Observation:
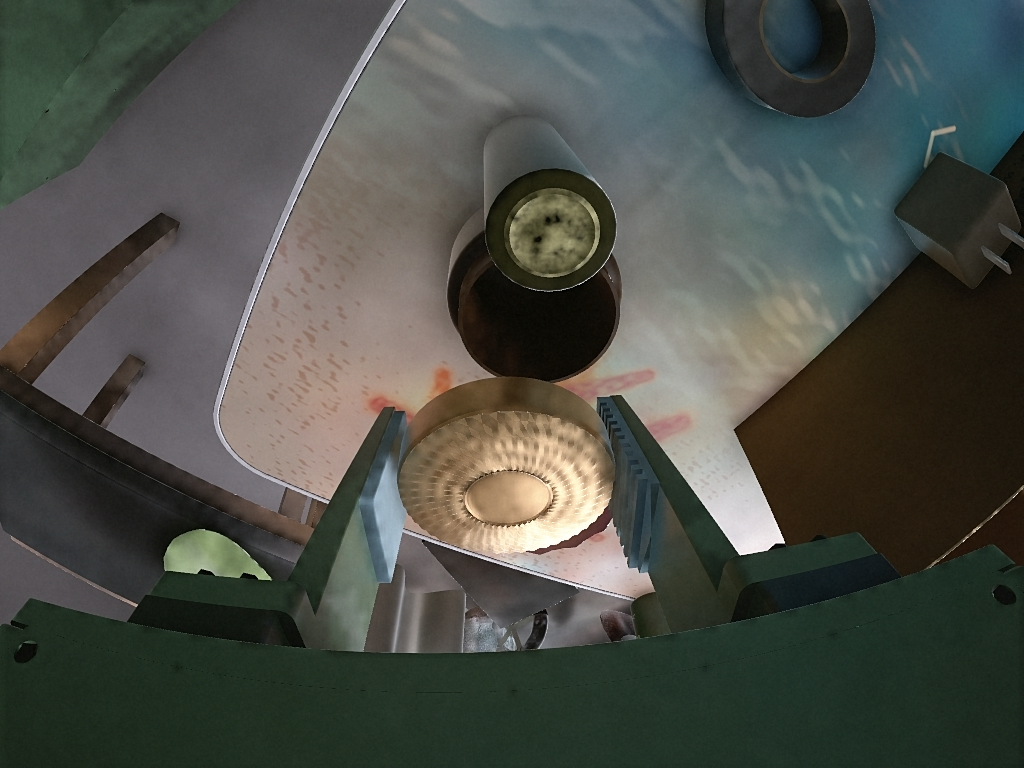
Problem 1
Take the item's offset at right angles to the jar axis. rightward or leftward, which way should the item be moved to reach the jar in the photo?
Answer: rightward

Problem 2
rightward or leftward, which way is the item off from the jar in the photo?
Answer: leftward

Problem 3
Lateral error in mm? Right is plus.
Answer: -14 mm

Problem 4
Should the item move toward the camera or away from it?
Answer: toward
